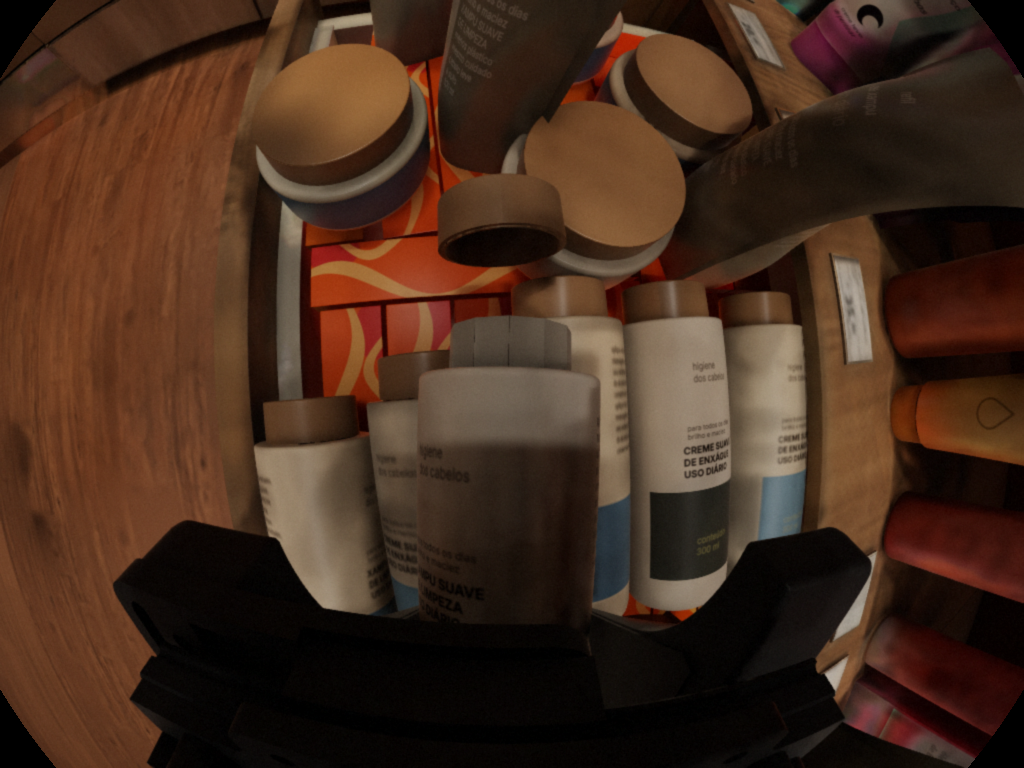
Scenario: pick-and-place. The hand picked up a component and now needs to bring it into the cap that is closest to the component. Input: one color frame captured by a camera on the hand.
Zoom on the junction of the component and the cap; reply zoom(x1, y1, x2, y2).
zoom(280, 0, 900, 620)
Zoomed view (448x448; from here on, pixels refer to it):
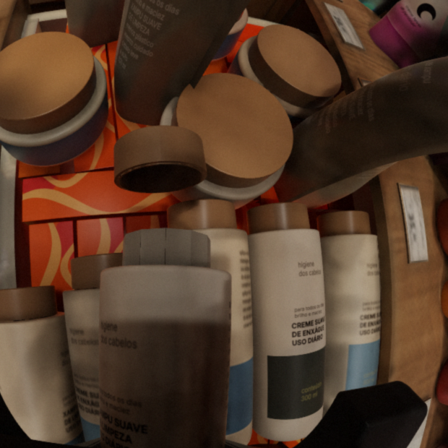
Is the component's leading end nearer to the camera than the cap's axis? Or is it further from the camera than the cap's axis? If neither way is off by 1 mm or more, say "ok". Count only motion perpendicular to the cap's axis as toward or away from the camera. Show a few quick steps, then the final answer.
Leading end at (166, 239), cap at (160, 180)
Gap along the axis ≈ 30.5 mm
Pushed straight in, it lands at (161, 176)
Its miss has a component of 4.1 px nearer to the camera
Scale that way ≈ 0.69 px/mm
Offset = 4.1 / 0.69 = 5.9 mm
So: nearer
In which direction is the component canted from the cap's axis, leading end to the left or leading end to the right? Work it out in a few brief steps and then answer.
Leading end at (166, 239)
50 mm back along its center line: (164, 350)
If it were straight, that would be at (175, 348)
The difference has a component of 10.7 px to the left
At about 2.21 px/mm, that's 10.7 / 2.21 = 4.8 mm
Its back end leans asin(4.8 / 50) = 6° that way, so its leading end points to the right
So: right
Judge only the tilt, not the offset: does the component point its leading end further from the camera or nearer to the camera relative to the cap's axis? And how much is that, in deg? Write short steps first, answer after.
If it were straight, the component would be seen about 82° from end-on
It's seen about 77° from end-on
Its back end leans 82 - 77 = 5° nearer to the camera, so its leading end points further from the camera
So: 5° further
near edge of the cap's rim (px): (159, 164)
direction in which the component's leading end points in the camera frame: [0.02, -1.00, 0.10]
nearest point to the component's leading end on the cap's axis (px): (165, 241)
